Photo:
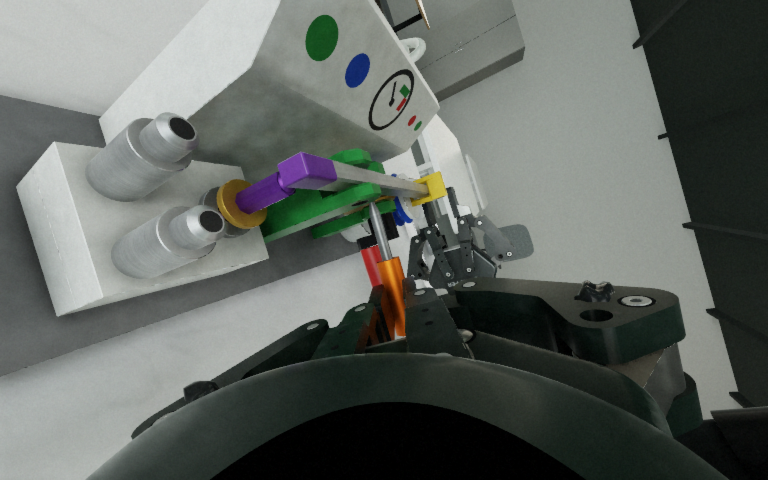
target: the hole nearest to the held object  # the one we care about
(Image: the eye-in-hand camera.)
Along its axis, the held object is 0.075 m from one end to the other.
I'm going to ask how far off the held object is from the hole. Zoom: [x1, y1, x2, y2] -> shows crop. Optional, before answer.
[320, 160, 420, 260]
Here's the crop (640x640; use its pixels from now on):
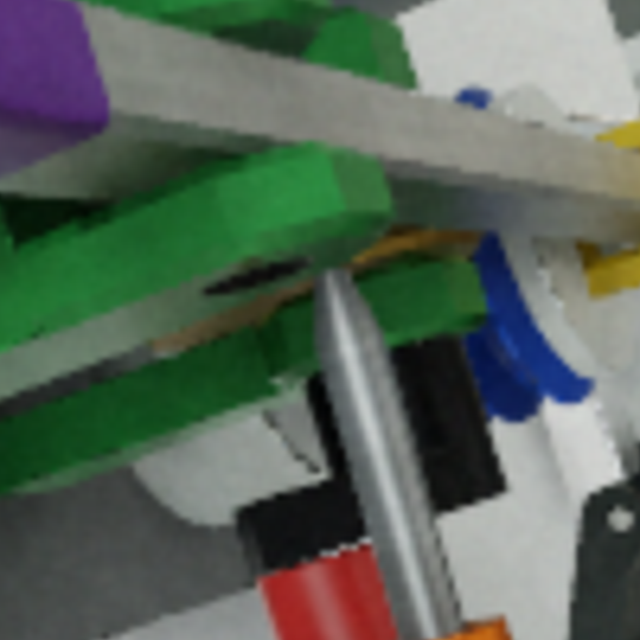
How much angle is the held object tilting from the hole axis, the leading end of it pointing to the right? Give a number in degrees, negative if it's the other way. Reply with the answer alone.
1
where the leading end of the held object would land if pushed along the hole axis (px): (326, 259)
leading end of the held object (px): (330, 273)
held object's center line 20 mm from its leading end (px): (392, 493)
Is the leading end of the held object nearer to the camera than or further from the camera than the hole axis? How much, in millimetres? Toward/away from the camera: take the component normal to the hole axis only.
Can't tell exactly from this view: somewhere between 0 mm and 15 mm further. A closer look or another angle would help.
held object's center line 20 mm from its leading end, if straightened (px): (397, 491)
